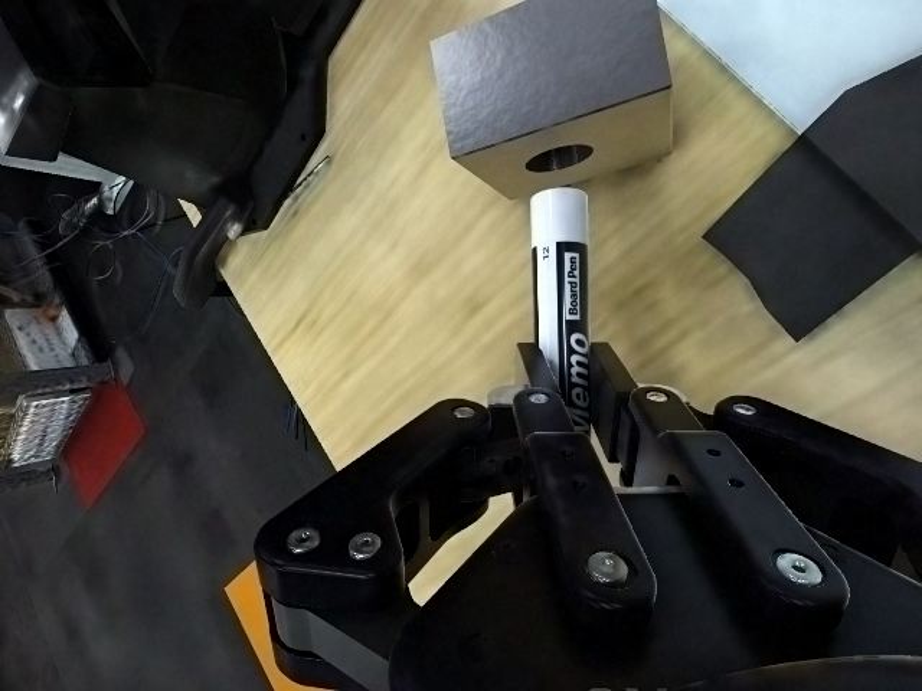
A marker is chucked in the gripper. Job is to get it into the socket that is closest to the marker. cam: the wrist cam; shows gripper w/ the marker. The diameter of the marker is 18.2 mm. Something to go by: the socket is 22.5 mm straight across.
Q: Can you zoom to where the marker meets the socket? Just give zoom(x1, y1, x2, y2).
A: zoom(370, 70, 690, 390)
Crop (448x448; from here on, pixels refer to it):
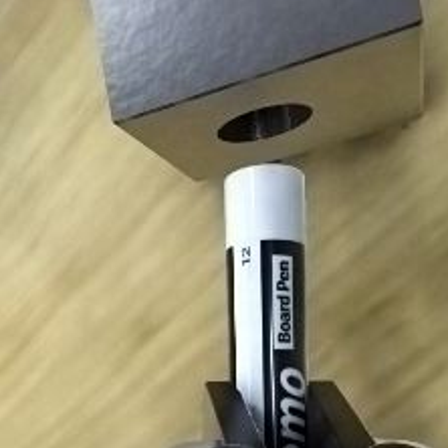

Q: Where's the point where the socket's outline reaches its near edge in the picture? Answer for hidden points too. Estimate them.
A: (261, 108)

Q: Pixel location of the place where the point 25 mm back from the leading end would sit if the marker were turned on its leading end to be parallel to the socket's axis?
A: (283, 284)

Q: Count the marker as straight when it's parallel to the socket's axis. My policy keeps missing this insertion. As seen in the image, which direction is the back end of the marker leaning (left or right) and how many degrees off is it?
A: Left, 8 degrees

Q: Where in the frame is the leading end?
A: (263, 178)

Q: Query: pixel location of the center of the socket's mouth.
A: (264, 124)

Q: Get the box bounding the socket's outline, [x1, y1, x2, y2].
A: [217, 103, 312, 142]

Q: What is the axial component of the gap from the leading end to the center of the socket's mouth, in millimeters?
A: 13.4

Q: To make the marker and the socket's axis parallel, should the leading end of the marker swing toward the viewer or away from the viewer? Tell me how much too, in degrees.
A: 7° toward

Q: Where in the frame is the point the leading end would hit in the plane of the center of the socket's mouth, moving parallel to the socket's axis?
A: (253, 121)

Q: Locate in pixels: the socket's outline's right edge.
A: (312, 111)

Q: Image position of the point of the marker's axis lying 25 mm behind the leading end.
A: (266, 284)

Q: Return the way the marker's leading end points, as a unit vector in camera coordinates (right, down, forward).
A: [0.00, -1.00, 0.10]

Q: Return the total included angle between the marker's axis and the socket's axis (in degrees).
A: 11
